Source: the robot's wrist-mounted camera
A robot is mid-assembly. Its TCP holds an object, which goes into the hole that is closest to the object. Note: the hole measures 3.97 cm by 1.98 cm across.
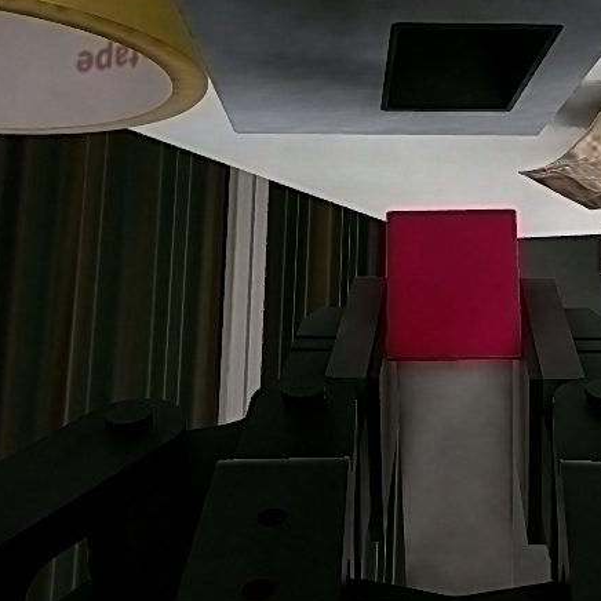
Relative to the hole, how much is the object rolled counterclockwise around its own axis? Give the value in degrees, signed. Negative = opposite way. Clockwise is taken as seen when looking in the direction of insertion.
6

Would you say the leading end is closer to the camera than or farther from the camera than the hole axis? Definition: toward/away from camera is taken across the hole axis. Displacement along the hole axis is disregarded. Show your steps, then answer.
Leading end at [451, 226], hole at [459, 73]
Gap along the axis ≈ 21.0 mm
Pushed straight in, it lands at [448, 93]
Its miss has a component of 18.8 px farther from the camera
Scale that way ≈ 1.84 px/mm
Offset = 18.8 / 1.84 = 10.2 mm
=> farther

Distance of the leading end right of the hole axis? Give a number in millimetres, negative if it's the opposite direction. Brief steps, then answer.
Leading end at [451, 226], hole at [459, 73]
Gap along the axis ≈ 21.0 mm
Pushed straight in, it lands at [448, 93]
Its miss has a component of 11.0 px left
Scale that way ≈ 6.61 px/mm
Offset = 11.0 / 6.61 = 1.7 mm
=> -1.7

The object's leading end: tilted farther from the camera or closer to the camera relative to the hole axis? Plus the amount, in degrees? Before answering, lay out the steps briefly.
If it were straight, the object would be seen about 82° from end-on
It's seen about 83° from end-on
Its tail end leans 83 - 82 = 1° farther from the camera, so its leading end points closer to the camera
=> closer, 1°

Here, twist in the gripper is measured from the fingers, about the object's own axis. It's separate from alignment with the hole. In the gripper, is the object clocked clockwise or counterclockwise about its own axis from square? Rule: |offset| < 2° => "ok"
ok
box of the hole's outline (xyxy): [386, 27, 553, 109]
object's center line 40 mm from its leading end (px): [457, 506]
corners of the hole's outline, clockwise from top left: [398, 27], [553, 29], [506, 109], [386, 108]
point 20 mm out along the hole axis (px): [462, 209]
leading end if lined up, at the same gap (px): [462, 216]
